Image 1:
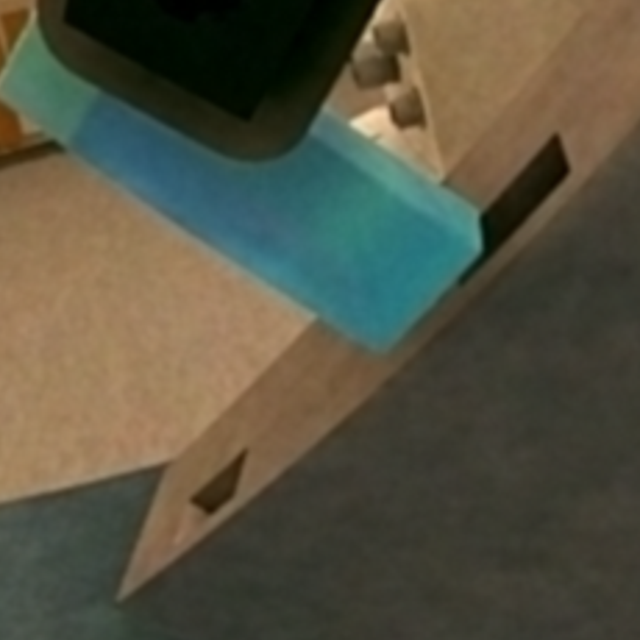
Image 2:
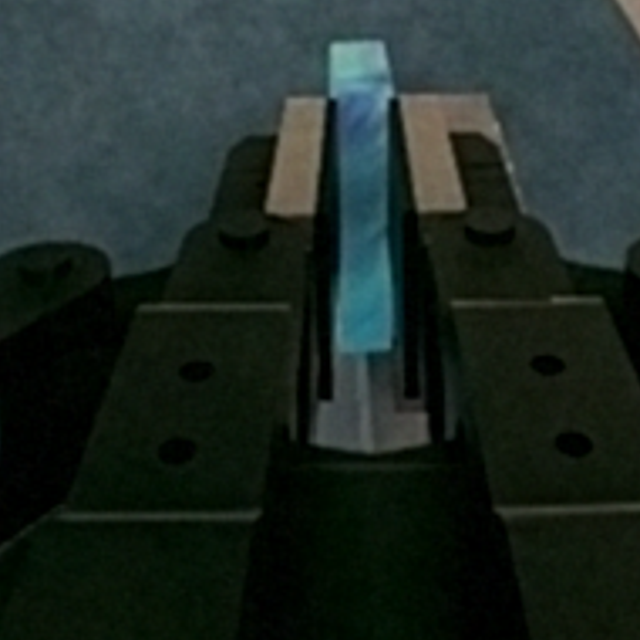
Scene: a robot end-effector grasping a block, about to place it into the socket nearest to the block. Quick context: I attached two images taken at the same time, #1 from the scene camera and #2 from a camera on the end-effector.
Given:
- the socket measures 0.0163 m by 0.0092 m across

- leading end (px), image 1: (431, 284)
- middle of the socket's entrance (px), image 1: (509, 209)
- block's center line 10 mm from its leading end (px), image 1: (341, 226)
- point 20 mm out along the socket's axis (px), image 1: (343, 95)
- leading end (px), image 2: (361, 320)
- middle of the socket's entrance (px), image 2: (422, 372)
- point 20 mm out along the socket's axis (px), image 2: (423, 257)
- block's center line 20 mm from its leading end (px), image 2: (360, 204)
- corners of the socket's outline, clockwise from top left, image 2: (386, 336), (447, 334), (461, 411), (395, 414)
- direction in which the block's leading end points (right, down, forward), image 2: [0.00, 0.91, 0.41]
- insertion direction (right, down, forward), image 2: [0.01, 0.91, 0.41]
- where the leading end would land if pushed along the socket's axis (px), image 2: (361, 343)
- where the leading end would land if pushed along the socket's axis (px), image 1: (467, 306)

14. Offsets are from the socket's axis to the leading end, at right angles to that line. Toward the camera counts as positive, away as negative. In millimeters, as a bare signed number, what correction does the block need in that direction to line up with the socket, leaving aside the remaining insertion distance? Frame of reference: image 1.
-5

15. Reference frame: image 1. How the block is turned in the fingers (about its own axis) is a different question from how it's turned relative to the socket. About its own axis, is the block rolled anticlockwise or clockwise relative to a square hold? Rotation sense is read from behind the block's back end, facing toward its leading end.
anticlockwise

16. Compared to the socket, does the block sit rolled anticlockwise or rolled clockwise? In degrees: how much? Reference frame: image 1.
anticlockwise, 1°

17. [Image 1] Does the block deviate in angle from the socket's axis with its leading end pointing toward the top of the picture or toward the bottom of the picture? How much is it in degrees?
0°

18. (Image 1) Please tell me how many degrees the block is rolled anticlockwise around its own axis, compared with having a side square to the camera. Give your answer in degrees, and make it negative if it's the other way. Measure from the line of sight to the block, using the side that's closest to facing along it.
-28

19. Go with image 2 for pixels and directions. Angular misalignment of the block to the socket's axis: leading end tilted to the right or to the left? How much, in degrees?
0°
